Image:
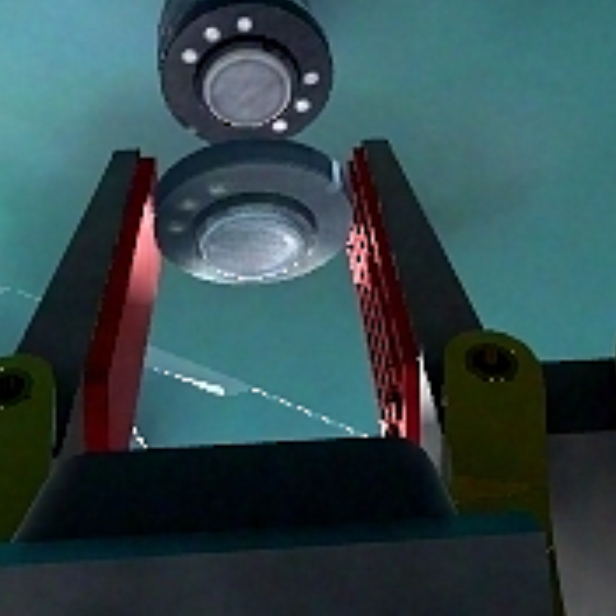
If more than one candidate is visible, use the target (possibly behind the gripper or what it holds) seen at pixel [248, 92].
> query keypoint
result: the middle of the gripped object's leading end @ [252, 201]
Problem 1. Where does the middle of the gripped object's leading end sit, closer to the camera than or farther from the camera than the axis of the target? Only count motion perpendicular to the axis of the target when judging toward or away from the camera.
farther
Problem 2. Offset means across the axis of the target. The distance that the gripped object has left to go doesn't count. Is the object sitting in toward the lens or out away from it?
out
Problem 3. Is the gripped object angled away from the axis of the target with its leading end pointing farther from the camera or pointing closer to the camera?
closer
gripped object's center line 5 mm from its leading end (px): [253, 226]
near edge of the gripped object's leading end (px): [250, 135]
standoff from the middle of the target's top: 23.3 mm
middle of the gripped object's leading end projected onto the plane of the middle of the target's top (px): [250, 120]
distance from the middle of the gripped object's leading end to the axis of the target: 6.8 mm
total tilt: 14°
